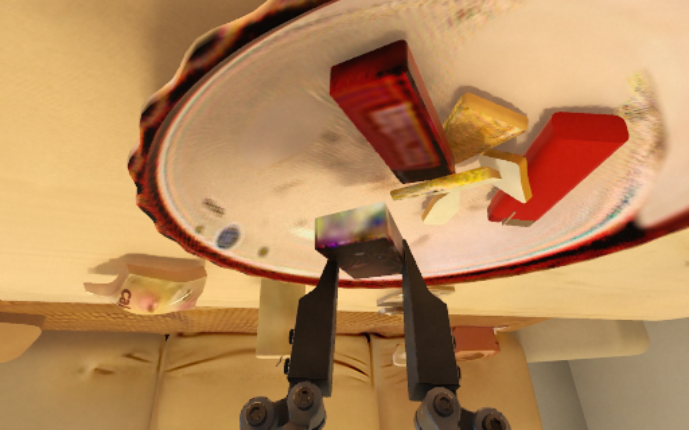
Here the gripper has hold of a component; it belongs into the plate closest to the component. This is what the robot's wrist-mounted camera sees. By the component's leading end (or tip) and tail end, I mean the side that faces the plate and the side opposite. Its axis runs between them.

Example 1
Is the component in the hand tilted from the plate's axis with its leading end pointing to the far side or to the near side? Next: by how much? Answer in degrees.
0.5° to the far side
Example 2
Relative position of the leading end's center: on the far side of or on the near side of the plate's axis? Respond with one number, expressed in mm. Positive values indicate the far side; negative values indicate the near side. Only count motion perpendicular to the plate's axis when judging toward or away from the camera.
-13.2
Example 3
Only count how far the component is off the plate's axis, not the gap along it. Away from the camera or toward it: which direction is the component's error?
Toward the camera.
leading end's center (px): (364, 232)
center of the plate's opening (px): (432, 226)
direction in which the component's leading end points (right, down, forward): [-0.04, -0.90, 0.44]
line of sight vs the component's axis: 67.1°
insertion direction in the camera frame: [-0.04, -0.90, 0.43]
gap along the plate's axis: 4.9 mm
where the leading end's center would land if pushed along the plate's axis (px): (363, 222)
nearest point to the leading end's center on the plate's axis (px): (433, 237)
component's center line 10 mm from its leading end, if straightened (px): (366, 255)
